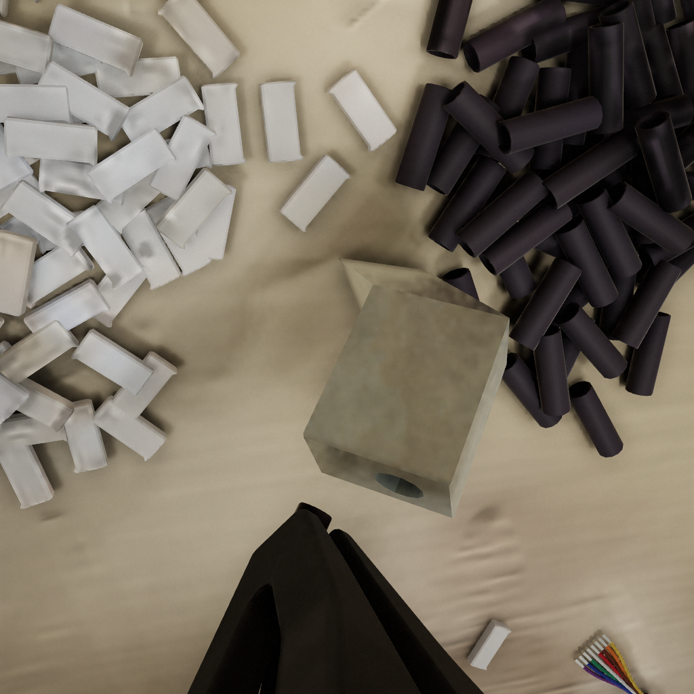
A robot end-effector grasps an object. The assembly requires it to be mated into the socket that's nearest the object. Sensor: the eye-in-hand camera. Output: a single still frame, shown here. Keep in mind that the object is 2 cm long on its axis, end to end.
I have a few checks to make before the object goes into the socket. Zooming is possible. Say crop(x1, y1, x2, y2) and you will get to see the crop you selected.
crop(230, 370, 510, 650)
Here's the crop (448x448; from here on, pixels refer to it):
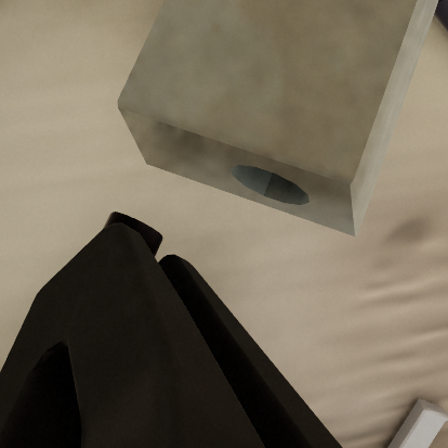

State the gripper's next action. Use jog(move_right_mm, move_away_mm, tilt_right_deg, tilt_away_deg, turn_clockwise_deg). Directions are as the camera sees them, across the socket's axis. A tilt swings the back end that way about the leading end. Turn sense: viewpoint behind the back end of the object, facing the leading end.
jog(11.5, -15.3, 2, -4, 0)

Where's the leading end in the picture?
(137, 224)

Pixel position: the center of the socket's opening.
(269, 185)

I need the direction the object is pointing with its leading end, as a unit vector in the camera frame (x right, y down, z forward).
[0.42, -0.83, 0.36]

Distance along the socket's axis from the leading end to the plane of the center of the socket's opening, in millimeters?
5.7 mm

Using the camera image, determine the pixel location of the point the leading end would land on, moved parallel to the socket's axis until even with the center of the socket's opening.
(157, 179)
